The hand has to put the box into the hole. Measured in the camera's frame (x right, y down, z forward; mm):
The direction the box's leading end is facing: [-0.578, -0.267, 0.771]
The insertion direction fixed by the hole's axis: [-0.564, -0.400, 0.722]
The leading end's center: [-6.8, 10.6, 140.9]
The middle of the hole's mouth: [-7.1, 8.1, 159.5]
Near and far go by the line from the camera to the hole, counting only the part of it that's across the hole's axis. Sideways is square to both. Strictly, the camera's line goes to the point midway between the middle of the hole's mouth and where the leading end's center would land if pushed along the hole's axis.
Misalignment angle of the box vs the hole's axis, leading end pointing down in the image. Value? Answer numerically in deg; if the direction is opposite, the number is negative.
6
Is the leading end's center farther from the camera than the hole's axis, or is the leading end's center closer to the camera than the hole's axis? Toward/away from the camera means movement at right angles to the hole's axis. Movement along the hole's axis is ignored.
closer
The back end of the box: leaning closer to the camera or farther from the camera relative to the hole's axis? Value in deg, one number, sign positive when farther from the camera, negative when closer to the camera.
-5
